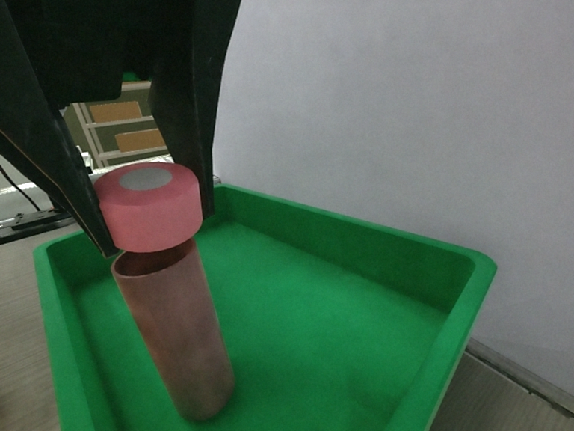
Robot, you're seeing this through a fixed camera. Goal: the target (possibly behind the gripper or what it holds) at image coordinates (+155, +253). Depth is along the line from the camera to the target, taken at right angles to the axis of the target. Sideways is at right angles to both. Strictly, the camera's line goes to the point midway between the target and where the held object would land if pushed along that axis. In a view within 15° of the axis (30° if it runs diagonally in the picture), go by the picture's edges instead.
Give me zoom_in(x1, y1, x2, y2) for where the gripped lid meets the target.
zoom_in(80, 150, 260, 330)
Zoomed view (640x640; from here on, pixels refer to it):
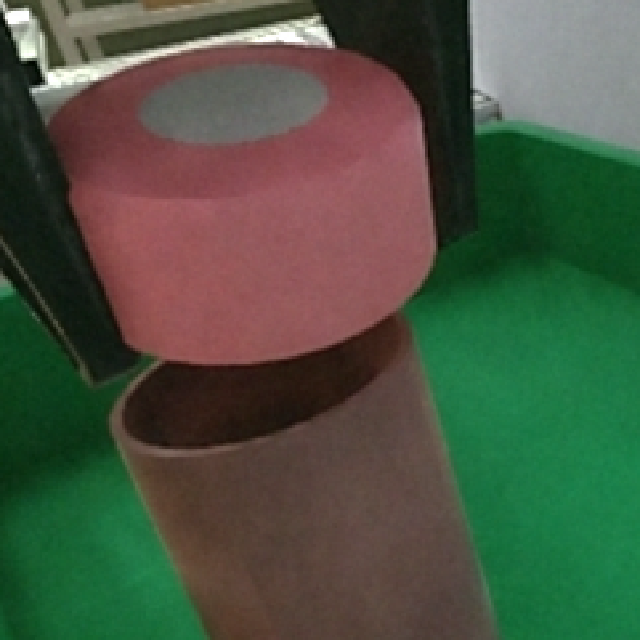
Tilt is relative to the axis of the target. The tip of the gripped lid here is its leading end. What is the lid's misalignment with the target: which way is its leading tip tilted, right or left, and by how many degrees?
Left, 4 degrees
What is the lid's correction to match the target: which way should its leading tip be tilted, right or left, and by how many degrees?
Right, 4 degrees
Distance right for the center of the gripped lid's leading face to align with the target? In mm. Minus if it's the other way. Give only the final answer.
-5.5
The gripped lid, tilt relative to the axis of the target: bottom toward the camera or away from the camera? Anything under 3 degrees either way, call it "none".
Away
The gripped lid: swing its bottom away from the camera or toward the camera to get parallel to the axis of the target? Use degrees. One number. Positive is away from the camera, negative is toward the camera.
-15
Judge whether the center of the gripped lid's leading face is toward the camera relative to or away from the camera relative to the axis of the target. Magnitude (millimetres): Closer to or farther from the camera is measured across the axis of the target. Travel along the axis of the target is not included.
0.6 mm away
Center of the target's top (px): (268, 367)
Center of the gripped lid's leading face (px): (273, 257)
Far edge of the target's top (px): (252, 315)
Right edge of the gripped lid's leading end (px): (428, 220)
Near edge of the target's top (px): (289, 434)
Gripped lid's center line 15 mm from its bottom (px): (252, 168)
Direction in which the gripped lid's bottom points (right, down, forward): [-0.09, 0.81, 0.57]
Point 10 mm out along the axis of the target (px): (246, 308)
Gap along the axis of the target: 16.0 mm
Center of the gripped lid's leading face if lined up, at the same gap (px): (233, 271)
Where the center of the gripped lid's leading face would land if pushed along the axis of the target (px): (306, 352)
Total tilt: 15 degrees
